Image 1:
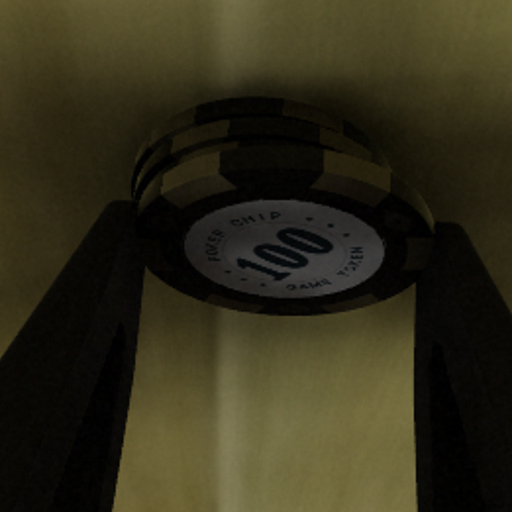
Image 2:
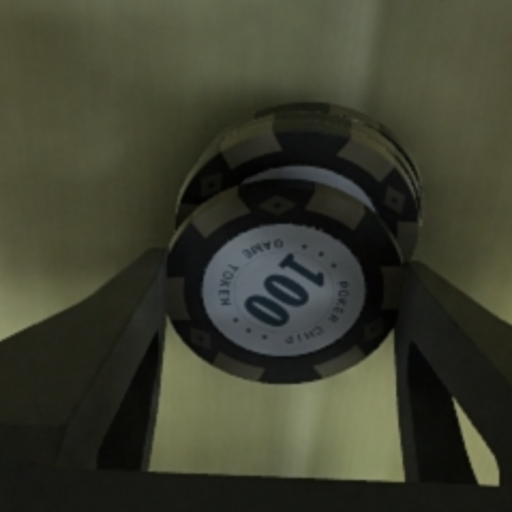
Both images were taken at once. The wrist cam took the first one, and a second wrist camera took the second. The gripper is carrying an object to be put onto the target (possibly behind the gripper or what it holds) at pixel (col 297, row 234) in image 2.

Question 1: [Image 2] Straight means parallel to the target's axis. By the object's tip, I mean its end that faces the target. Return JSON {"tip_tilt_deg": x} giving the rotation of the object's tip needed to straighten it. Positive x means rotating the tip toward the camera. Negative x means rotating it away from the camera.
{"tip_tilt_deg": 5}
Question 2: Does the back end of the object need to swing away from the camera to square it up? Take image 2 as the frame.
Yes
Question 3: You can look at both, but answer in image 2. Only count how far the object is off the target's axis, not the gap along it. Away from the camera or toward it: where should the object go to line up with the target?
Toward it
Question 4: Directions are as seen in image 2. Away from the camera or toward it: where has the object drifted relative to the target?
Away from it
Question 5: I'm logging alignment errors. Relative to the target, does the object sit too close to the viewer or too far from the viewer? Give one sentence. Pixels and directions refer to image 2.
It sits too far from the viewer.
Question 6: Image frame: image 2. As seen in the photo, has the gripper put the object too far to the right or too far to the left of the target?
It has put it too far to the left.
